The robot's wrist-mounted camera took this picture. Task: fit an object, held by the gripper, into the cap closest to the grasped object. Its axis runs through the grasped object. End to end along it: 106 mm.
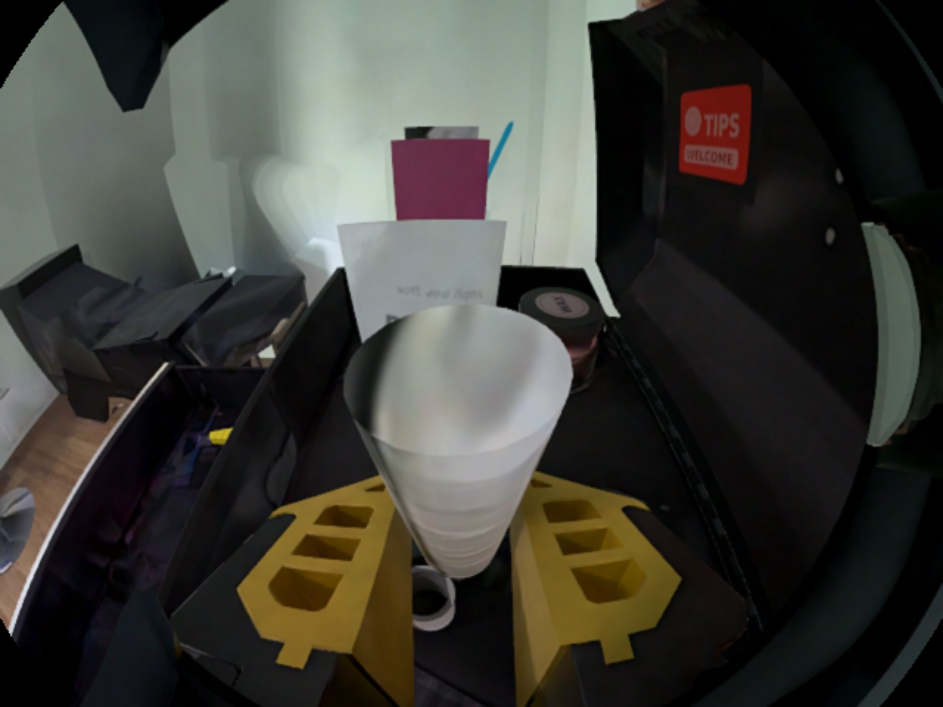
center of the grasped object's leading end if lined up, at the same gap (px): (422, 589)
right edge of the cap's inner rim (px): (448, 590)

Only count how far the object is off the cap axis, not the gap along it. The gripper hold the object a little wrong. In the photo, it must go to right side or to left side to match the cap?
Left side

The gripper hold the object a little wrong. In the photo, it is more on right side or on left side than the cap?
Right side
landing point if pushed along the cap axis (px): (458, 564)

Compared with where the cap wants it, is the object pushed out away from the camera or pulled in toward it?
Pushed out

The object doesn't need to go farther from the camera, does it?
No, it doesn't.
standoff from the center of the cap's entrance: 5 mm
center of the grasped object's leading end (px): (458, 559)

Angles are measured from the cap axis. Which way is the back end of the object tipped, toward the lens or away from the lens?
Toward the lens

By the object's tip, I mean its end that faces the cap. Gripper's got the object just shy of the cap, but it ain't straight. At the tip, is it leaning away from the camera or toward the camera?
Away
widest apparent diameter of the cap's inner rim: 50 px
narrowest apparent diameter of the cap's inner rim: 44 px
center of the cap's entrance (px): (423, 593)
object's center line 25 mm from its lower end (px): (458, 541)
